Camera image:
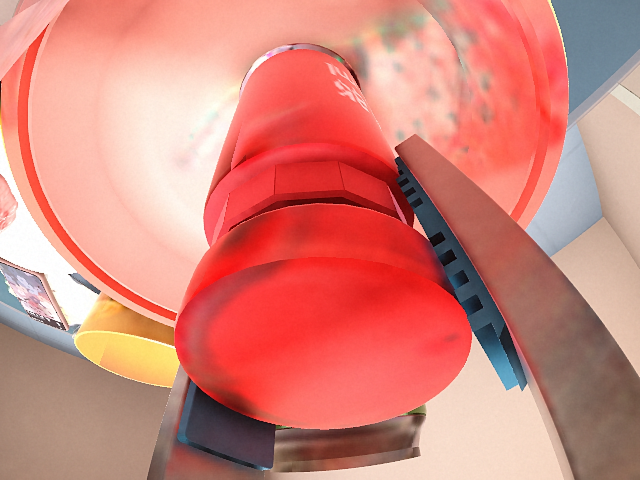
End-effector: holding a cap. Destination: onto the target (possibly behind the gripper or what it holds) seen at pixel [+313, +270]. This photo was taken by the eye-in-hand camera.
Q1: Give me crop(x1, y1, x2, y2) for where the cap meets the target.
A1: crop(110, 80, 460, 430)
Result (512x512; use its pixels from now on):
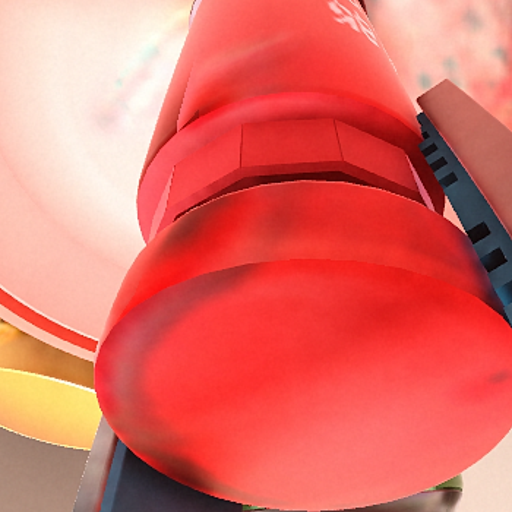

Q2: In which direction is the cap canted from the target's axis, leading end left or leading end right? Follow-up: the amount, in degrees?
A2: right, 4 degrees

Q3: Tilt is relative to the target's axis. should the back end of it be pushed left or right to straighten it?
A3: right

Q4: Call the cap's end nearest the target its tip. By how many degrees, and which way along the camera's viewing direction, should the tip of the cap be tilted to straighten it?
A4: 14° toward the camera

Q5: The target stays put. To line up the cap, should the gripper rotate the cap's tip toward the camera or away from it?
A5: Rotate the tip 14° toward the camera.

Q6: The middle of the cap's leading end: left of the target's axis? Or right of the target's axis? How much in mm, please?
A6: right, 0.9 mm

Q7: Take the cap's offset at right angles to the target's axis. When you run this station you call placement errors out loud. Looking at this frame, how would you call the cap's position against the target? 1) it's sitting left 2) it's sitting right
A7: 2
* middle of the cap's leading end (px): [311, 352]
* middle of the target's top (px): [297, 278]
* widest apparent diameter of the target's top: 295 px
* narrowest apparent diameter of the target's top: 185 px
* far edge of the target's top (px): [304, 347]
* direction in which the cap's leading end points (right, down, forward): [0.00, -0.56, 0.83]
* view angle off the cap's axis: 49 degrees

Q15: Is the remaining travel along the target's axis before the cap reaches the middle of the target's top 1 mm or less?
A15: no
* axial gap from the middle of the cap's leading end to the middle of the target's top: 11.6 mm
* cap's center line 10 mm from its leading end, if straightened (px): [319, 429]
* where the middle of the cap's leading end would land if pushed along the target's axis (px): [304, 276]
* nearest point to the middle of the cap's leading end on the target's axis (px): [304, 353]
